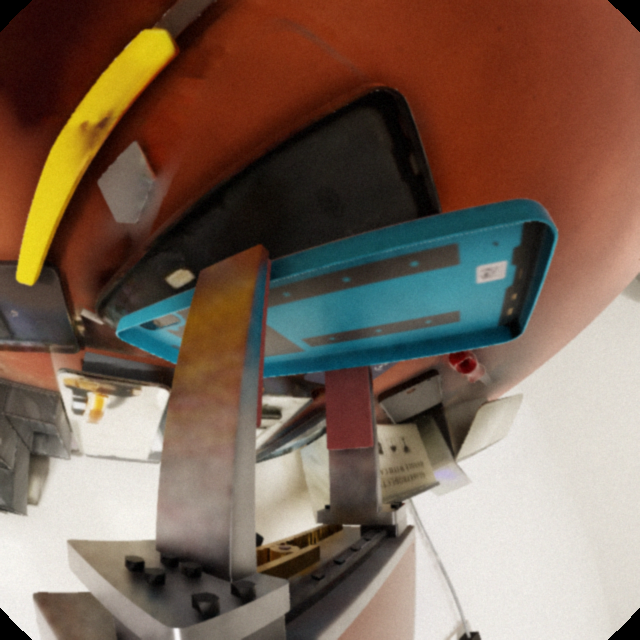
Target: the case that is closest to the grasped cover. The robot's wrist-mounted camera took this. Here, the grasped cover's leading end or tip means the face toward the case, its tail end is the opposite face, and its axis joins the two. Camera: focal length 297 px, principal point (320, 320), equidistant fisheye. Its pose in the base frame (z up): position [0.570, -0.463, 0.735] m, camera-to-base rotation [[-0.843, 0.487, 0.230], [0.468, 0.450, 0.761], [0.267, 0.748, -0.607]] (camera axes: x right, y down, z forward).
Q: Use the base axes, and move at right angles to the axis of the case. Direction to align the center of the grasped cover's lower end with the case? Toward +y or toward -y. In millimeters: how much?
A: -y, 9.9 mm
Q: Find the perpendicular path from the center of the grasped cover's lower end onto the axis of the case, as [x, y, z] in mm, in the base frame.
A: [8.0, -9.9, 0.0]
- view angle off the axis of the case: 38.6°
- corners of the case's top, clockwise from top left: (86, 313), (398, 74), (446, 226), (199, 373)
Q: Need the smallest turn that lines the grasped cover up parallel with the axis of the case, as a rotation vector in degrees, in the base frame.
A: [3, -21, 0]
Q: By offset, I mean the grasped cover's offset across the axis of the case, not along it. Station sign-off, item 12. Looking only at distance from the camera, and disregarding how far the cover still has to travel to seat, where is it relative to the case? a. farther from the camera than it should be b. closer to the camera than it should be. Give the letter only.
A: a
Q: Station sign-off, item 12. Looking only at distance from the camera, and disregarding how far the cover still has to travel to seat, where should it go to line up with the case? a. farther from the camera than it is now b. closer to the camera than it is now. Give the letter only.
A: b
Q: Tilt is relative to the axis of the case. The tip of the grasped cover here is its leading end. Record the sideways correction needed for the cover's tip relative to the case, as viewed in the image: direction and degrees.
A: Left, 17.6°
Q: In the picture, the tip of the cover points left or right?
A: right
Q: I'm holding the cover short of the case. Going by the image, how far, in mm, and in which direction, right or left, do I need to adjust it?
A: 11.3 mm, left
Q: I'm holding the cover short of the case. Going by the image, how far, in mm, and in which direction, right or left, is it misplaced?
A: 11.3 mm, right
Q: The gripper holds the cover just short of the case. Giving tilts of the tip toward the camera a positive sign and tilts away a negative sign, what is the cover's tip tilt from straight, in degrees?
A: +11.4°
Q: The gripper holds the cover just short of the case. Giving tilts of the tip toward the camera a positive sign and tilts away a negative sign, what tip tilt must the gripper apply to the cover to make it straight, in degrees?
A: -11.4°
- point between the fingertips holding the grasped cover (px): (306, 327)
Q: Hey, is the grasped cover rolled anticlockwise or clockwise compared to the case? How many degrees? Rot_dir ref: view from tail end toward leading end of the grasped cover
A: clockwise, 1.5°
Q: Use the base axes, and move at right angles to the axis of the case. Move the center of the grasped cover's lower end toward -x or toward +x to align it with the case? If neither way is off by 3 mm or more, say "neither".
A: +x
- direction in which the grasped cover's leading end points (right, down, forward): [0.02, -0.90, 0.45]
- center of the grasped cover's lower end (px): (307, 319)
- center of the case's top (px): (262, 261)
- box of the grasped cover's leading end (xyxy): [115, 189, 546, 368]
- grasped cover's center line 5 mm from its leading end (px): (306, 331)
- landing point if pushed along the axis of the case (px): (289, 264)
